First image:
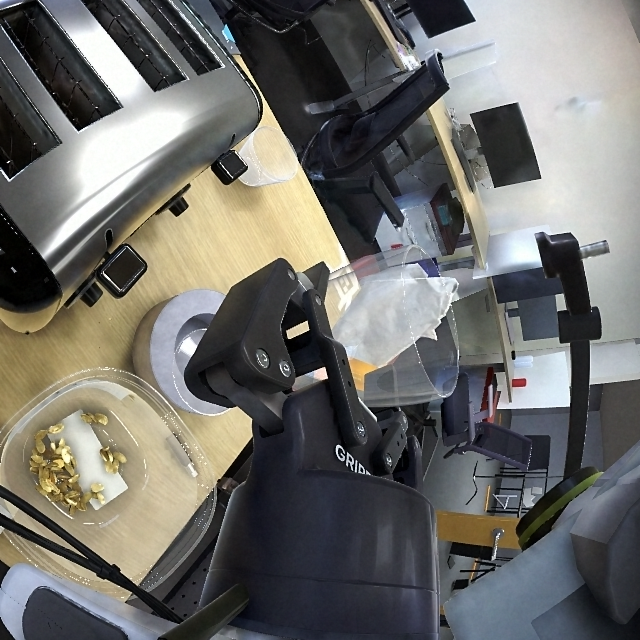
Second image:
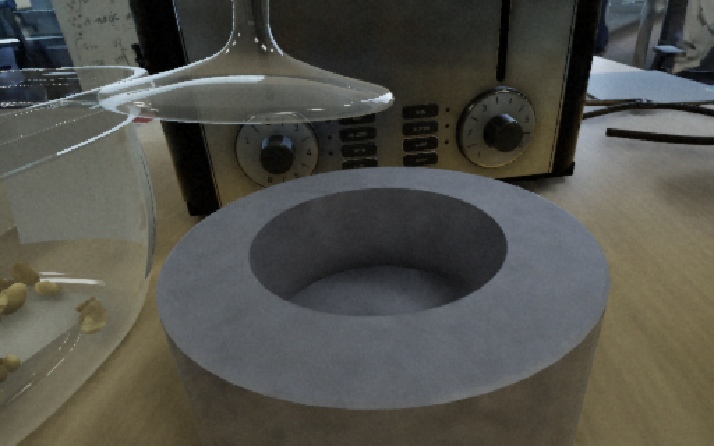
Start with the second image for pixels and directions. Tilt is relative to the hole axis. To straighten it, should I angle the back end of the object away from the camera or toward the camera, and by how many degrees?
Toward the camera, 3 degrees
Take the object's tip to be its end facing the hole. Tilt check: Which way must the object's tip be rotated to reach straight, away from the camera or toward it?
The tip must be rotated 3° away from the camera.
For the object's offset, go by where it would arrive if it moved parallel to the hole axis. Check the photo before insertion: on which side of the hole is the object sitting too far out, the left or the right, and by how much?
The left, 32 mm
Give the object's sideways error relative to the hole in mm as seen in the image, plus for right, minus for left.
-32 mm
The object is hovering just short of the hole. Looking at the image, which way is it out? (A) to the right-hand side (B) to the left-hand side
B
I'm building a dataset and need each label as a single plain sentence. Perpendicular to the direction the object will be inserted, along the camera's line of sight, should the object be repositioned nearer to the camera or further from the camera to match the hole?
It should be repositioned nearer to the camera.
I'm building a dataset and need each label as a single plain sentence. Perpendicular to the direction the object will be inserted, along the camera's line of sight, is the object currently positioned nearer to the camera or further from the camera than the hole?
It is positioned further from the camera.
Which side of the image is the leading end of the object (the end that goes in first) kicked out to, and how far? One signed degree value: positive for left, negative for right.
6°
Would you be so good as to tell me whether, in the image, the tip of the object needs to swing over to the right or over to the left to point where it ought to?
It needs to swing 6° over to the right.
